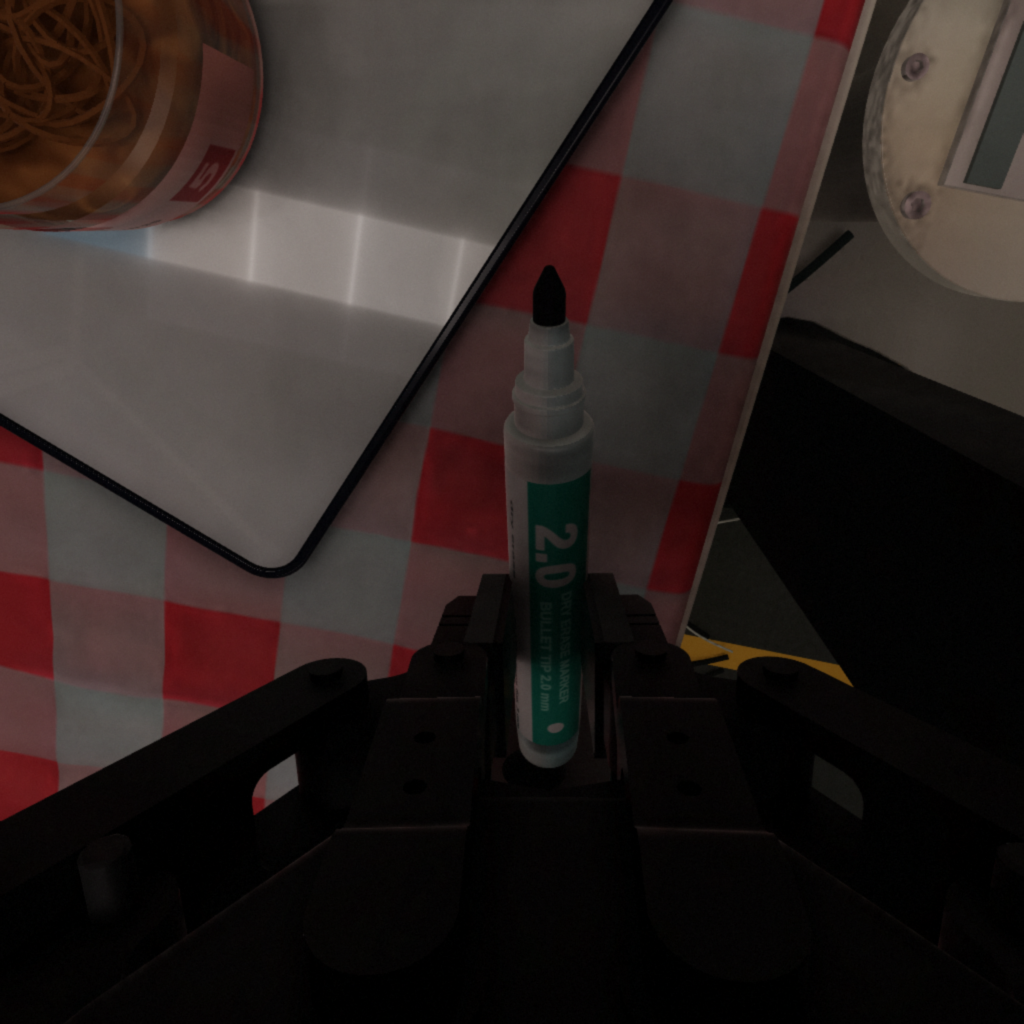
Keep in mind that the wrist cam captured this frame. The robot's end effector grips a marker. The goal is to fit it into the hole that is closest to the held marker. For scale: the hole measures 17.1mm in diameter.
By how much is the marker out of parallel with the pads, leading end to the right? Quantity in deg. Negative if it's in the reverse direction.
-0.7

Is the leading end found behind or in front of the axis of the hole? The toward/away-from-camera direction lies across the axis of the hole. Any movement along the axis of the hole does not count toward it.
Behind

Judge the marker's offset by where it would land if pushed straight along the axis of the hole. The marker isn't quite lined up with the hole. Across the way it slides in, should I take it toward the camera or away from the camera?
toward

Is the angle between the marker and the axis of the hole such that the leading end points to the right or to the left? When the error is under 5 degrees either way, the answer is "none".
none

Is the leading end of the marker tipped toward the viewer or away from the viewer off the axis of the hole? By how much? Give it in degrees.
16.7 degrees away

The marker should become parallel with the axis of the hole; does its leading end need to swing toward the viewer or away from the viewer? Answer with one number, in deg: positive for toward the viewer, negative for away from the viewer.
16.7

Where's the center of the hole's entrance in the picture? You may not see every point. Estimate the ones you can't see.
(534, 769)

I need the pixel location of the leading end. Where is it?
(547, 744)

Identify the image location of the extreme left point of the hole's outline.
(502, 768)

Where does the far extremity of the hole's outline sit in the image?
(534, 747)

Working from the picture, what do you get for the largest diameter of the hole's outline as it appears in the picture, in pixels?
64

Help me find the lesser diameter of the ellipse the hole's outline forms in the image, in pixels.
45

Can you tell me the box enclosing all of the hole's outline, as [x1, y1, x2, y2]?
[502, 747, 566, 792]

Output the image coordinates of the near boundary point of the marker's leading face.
(548, 770)

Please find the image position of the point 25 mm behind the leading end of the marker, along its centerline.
(548, 685)

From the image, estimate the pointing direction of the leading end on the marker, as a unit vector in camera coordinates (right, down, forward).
[0.03, 0.78, 0.63]

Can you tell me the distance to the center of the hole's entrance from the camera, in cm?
20.2 cm

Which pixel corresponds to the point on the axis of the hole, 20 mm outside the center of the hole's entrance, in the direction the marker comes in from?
(534, 707)

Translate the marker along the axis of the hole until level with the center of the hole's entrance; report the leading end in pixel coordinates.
(547, 765)

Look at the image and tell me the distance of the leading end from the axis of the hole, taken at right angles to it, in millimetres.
4
